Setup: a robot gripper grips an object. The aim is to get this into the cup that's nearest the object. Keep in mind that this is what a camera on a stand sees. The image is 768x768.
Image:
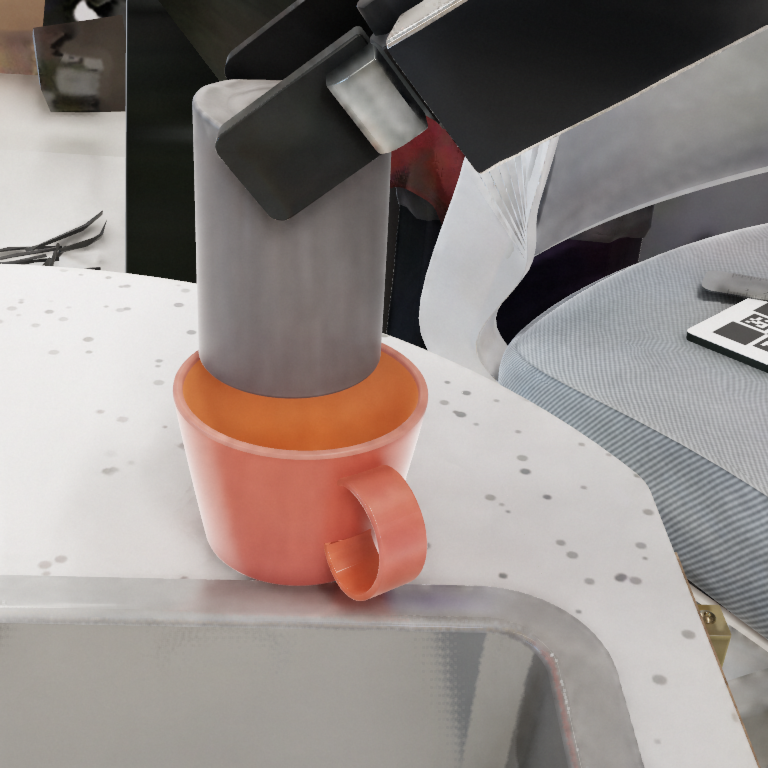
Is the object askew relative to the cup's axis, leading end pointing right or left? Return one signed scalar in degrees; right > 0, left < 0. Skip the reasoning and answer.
0

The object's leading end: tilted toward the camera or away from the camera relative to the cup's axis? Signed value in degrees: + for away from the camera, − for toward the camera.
1

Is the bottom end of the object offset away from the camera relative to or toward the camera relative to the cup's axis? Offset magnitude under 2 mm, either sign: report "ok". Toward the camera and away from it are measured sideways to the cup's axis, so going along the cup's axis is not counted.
Away

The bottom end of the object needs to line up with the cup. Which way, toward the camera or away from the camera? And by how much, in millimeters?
13.8 mm toward

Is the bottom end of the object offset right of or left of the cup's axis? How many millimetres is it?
3.0 mm left

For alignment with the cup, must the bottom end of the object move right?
Yes

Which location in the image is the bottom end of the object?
(290, 352)

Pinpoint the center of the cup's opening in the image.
(301, 384)

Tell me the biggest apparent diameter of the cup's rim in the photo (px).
234

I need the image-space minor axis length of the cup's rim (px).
120

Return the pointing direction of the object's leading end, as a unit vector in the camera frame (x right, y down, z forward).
[-0.05, 0.85, 0.52]

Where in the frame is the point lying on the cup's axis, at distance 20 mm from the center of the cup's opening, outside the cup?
(304, 306)

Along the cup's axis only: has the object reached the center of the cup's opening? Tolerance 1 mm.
Yes

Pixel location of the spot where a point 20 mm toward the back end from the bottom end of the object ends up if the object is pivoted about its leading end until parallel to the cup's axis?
(292, 276)

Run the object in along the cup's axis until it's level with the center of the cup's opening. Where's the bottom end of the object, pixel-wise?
(290, 354)

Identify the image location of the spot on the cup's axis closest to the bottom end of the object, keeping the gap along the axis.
(302, 382)
